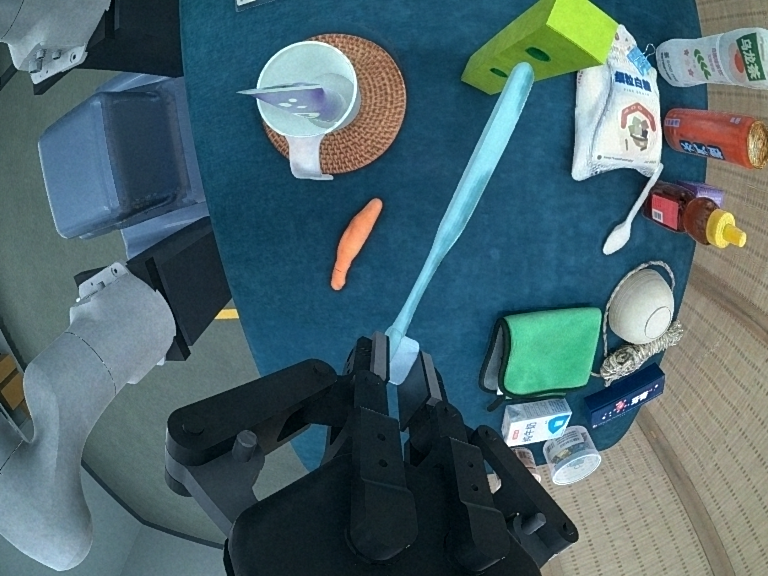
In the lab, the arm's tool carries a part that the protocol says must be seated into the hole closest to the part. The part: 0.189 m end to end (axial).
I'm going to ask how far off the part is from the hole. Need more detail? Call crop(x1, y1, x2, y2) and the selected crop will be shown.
crop(430, 0, 580, 150)
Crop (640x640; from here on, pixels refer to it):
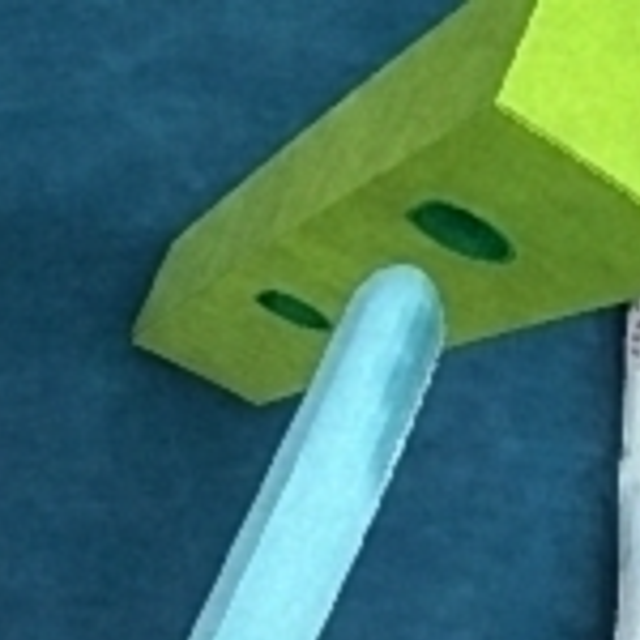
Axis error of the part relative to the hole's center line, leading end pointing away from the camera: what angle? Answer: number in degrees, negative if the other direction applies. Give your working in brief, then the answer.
If it were straight, the part would be seen about 70° from end-on
It's seen about 48° from end-on
Its back end leans 70 - 48 = 22° towards the camera, so its leading end points away from the camera
Answer: 22
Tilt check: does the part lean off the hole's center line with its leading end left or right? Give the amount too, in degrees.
0°
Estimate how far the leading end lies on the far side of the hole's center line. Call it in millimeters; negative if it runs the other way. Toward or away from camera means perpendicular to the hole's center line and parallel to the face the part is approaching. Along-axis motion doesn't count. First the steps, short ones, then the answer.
Leading end at (410, 282), hole at (458, 230)
Gap along the axis ≈ 13.9 mm
Pushed straight in, it lands at (444, 203)
Its miss has a component of 19.0 px towards the camera
Scale that way ≈ 2.59 px/mm
Offset = 19.0 / 2.59 = 7.3 mm
Answer: -7.3
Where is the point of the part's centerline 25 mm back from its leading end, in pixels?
(354, 406)
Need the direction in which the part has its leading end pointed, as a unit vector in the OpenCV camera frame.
[0.45, -0.89, -0.05]
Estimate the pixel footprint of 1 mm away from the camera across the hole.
2.5
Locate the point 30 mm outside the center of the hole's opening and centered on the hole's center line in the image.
(383, 400)
